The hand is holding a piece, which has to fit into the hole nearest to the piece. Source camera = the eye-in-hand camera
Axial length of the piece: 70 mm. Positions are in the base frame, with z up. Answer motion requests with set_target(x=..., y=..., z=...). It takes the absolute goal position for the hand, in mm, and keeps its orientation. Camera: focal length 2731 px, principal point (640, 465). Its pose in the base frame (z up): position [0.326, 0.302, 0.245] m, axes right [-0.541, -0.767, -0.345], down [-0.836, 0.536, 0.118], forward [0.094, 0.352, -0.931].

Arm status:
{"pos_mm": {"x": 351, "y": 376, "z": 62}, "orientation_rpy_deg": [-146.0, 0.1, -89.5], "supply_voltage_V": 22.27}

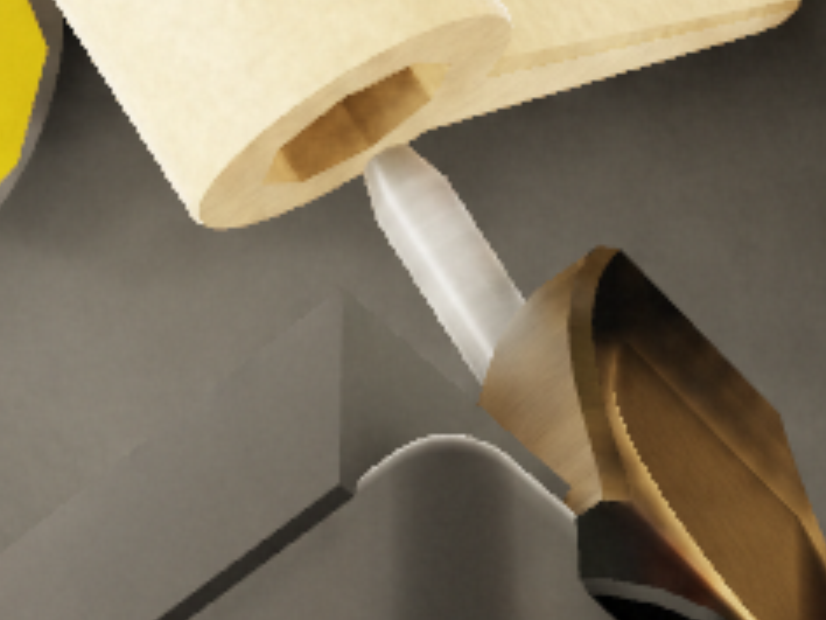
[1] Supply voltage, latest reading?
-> 22.27 V
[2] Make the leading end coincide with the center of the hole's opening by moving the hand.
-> set_target(x=353, y=375, z=65)
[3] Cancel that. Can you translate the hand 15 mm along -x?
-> set_target(x=336, y=376, z=62)
